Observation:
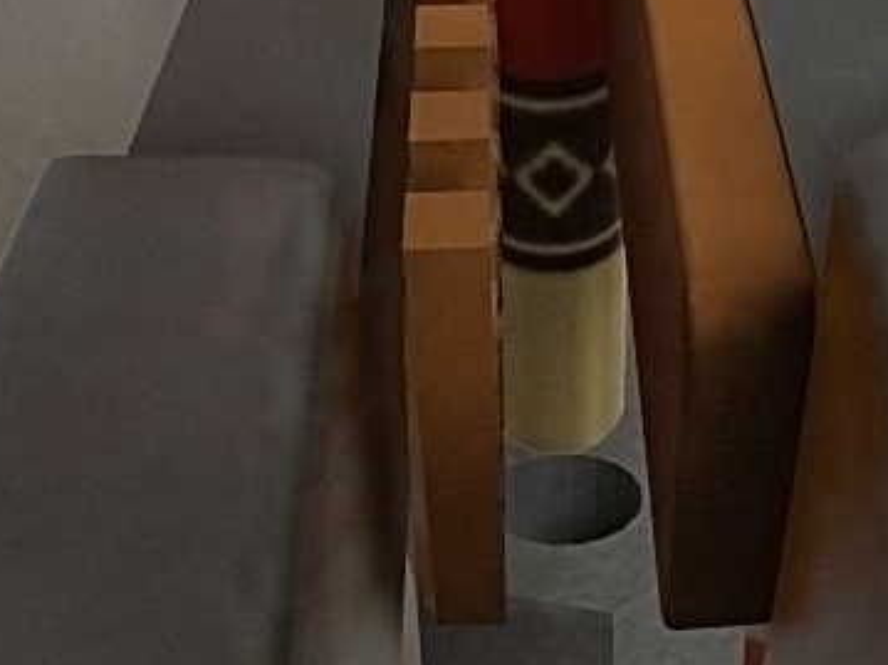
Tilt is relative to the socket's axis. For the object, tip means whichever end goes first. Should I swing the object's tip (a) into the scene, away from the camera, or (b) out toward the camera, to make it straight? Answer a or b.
b
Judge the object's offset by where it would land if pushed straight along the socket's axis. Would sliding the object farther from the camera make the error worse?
No
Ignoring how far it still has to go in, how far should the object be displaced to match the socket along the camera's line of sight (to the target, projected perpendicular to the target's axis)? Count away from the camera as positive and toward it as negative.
+3.2 mm
